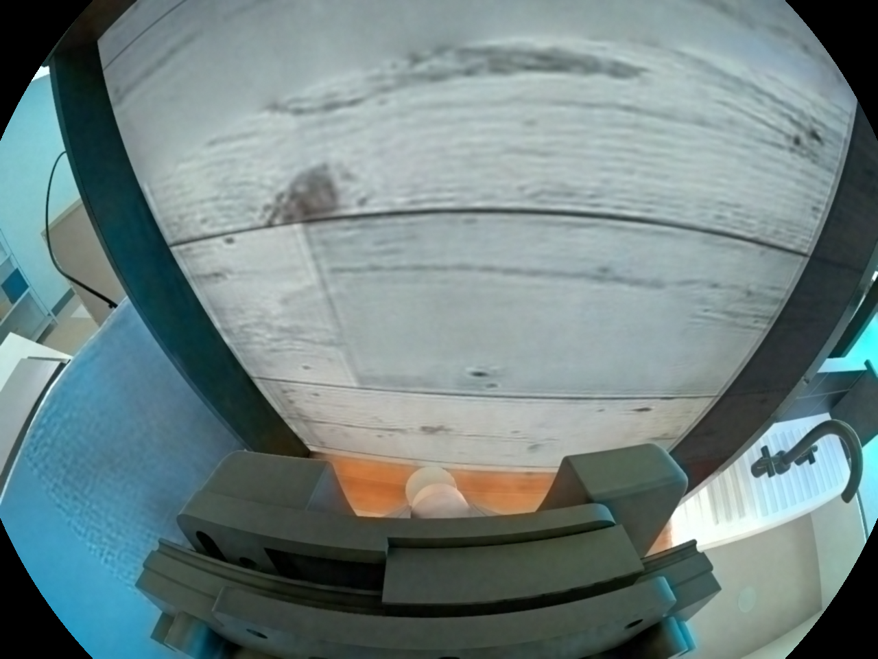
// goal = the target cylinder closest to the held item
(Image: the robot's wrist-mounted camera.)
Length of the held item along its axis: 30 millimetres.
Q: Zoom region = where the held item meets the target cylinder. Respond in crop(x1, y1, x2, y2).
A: crop(390, 430, 560, 600)
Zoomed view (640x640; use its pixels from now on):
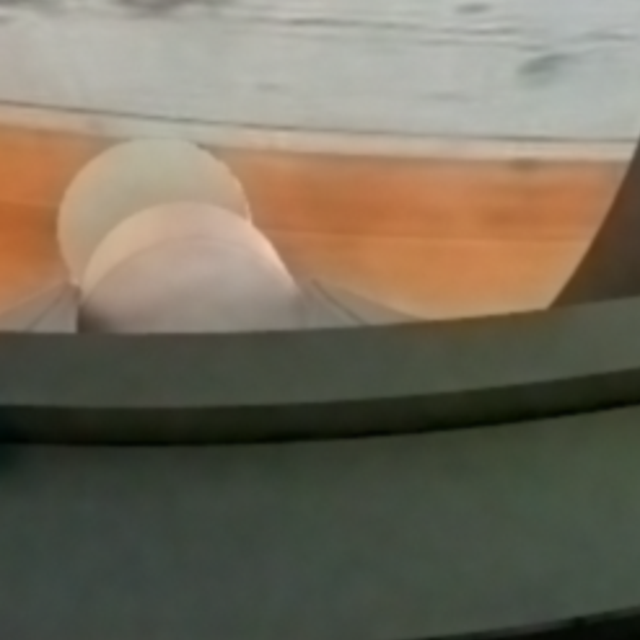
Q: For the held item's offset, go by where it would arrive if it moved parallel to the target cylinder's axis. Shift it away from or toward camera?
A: Away
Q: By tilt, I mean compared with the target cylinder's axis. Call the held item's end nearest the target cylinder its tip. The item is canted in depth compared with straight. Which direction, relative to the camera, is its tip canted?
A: Away from the camera
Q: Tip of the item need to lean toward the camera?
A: Yes
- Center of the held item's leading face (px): [184, 298]
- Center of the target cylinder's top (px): [152, 222]
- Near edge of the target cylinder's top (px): [184, 308]
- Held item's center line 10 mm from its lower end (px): [187, 314]
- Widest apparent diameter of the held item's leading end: 205 px
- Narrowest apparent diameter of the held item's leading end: 188 px
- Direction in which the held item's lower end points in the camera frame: [-0.04, 0.31, 0.95]
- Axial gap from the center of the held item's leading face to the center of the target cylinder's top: 9.3 mm
